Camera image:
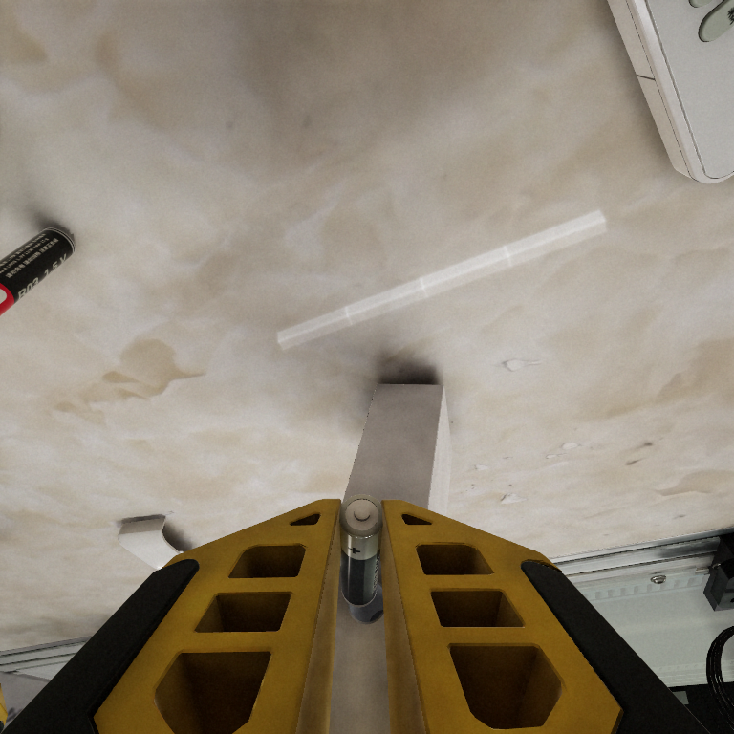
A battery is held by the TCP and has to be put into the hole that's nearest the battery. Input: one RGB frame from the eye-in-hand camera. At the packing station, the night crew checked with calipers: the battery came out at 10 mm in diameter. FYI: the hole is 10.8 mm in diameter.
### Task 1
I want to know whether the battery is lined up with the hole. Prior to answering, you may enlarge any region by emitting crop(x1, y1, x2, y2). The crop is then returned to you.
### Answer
crop(290, 530, 410, 650)
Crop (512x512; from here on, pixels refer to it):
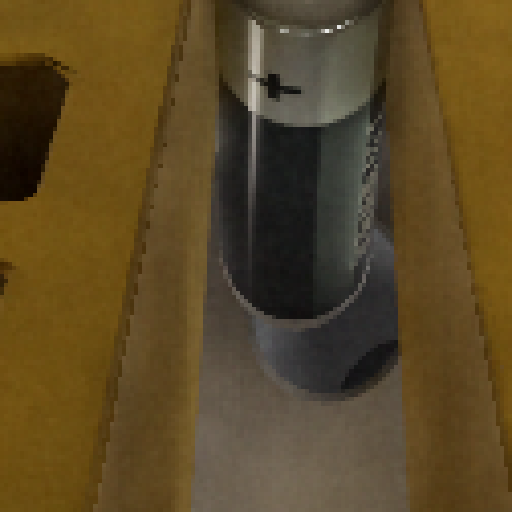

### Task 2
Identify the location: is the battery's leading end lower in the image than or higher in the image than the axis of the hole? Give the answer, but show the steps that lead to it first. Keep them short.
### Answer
Leading end at (295, 251), hole at (330, 301)
Gap along the axis ≈ 3.7 mm
Pushed straight in, it lands at (307, 270)
Its miss has a component of 32.6 px up in the image
Scale that way ≈ 16.28 px/mm
Offset = 32.6 / 16.28 = 2.0 mm
So: higher

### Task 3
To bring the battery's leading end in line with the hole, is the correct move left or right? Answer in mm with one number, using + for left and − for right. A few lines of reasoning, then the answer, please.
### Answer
Leading end at (295, 251), hole at (330, 301)
Gap along the axis ≈ 3.7 mm
Pushed straight in, it lands at (307, 270)
Its miss has a component of 22.8 px left
Scale that way ≈ 14.37 px/mm
Offset = 22.8 / 14.37 = 1.6 mm
So: -1.6

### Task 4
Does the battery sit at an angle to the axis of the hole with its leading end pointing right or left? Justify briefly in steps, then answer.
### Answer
Leading end at (295, 251)
30 mm back along its center line: (303, 47)
If it were straight, that would be at (174, 56)
The difference has a component of 125.9 px right
At about 17.56 px/mm, that's 125.9 / 17.56 = 7.2 mm
Its tail end leans asin(7.2 / 30) = 14° that way, so its leading end points left
So: left
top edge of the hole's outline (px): (330, 215)
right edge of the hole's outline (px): (408, 295)
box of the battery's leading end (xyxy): [221, 173, 369, 335]
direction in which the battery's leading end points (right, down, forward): [-0.03, 0.75, 0.67]
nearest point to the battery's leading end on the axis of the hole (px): (318, 282)
